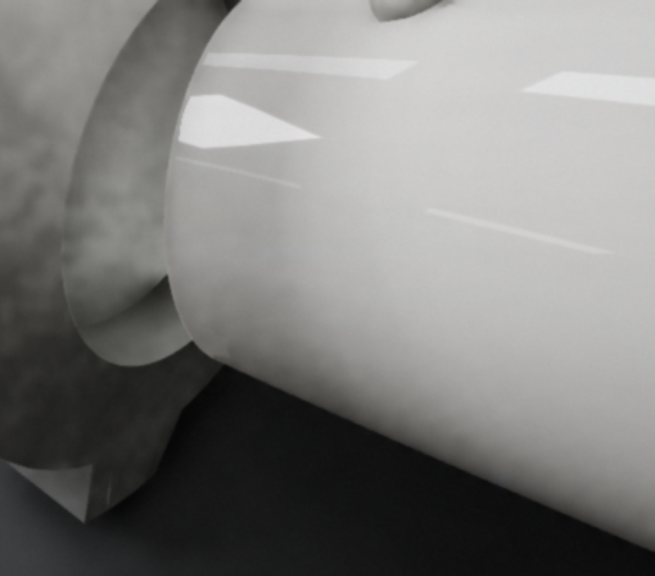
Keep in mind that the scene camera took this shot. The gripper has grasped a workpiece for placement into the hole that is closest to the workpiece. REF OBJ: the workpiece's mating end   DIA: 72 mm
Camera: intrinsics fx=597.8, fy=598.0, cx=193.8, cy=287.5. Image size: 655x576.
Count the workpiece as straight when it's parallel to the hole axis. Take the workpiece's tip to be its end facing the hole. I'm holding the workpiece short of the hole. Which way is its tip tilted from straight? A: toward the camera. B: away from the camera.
B
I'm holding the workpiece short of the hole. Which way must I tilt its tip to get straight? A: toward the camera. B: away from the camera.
A
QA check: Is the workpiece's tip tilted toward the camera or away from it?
The tip is tilted 4° away from the camera.
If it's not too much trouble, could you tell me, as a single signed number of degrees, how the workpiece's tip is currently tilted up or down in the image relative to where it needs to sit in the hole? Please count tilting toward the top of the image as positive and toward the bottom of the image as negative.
-10°
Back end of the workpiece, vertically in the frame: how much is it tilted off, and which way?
10°, up
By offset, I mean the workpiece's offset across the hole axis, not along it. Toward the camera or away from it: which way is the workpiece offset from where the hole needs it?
Away
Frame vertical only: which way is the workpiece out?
Toward the top
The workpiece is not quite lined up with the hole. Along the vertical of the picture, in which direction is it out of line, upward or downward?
Upward
